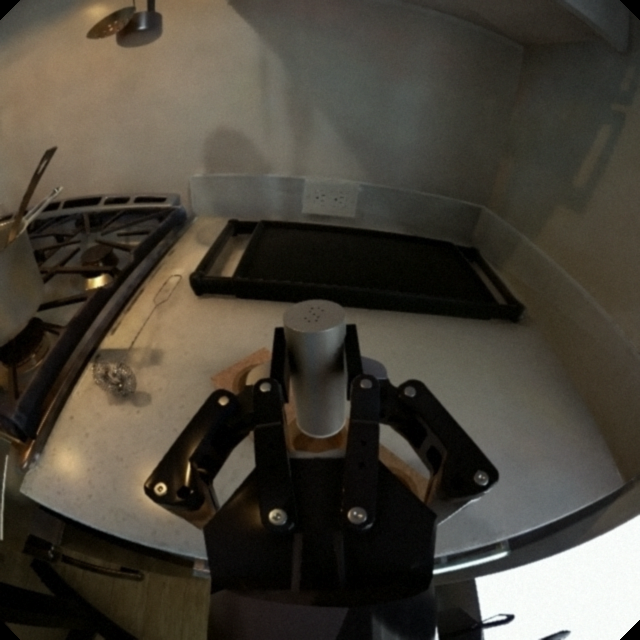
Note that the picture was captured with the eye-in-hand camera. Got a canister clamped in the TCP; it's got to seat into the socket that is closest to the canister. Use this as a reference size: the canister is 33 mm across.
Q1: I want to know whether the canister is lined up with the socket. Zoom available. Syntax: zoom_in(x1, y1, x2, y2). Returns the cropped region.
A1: zoom_in(210, 270, 430, 490)
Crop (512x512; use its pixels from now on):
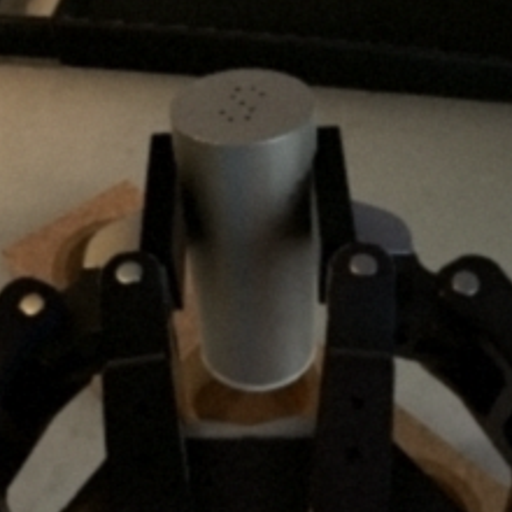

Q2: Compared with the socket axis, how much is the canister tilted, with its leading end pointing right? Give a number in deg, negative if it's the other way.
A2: +9.3

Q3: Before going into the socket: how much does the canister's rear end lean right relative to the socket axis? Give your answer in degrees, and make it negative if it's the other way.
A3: -9.3

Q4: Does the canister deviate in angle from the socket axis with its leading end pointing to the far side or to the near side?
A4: Near side

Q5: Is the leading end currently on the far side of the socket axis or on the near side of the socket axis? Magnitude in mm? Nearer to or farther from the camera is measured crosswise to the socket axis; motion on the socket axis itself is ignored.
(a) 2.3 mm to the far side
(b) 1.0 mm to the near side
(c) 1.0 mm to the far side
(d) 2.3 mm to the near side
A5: d

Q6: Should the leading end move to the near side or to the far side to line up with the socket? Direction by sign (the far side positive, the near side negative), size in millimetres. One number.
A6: +2.3

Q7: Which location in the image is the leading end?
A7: (258, 345)

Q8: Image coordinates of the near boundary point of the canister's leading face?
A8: (248, 391)

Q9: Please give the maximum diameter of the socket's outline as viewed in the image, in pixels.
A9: 119 px

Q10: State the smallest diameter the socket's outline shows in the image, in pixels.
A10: 102 px

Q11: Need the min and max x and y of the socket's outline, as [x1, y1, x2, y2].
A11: [189, 341, 308, 444]

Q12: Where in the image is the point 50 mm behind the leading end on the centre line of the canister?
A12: (249, 211)

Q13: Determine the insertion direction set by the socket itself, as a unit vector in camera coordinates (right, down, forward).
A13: [-0.10, 0.77, 0.63]

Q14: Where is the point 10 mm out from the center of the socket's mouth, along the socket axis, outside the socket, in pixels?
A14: (252, 376)

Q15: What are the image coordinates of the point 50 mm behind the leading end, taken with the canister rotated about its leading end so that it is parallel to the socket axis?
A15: (279, 232)

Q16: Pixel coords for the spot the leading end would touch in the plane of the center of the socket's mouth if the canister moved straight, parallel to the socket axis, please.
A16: (248, 397)

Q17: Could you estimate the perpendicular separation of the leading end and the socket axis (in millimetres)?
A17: 2.3 mm
